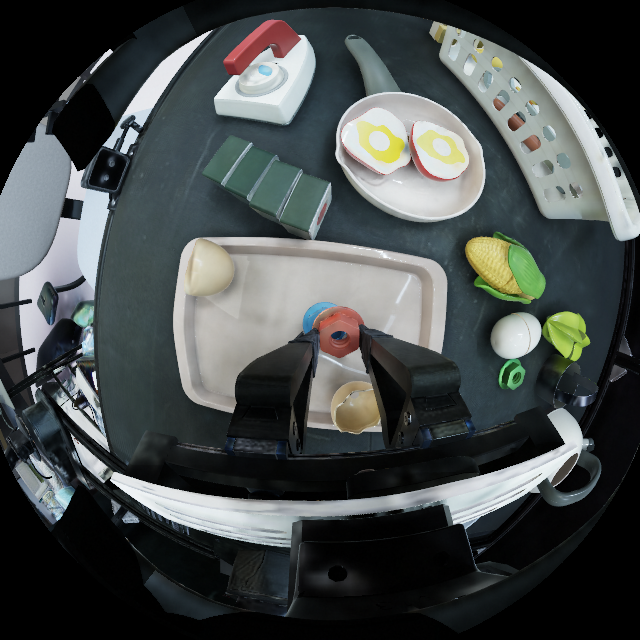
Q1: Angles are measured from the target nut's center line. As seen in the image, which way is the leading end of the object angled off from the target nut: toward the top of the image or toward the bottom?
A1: top
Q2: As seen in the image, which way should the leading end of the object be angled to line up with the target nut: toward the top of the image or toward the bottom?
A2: bottom
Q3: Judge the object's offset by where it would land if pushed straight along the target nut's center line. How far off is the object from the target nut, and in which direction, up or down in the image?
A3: 1.6 mm up
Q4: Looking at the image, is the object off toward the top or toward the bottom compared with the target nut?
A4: It's off toward the top of the image.
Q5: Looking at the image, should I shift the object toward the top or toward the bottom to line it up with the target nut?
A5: Shift it toward the bottom of the image.
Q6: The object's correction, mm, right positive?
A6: -9.6 mm
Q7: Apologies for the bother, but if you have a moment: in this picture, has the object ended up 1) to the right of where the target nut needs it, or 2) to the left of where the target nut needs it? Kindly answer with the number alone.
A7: 1
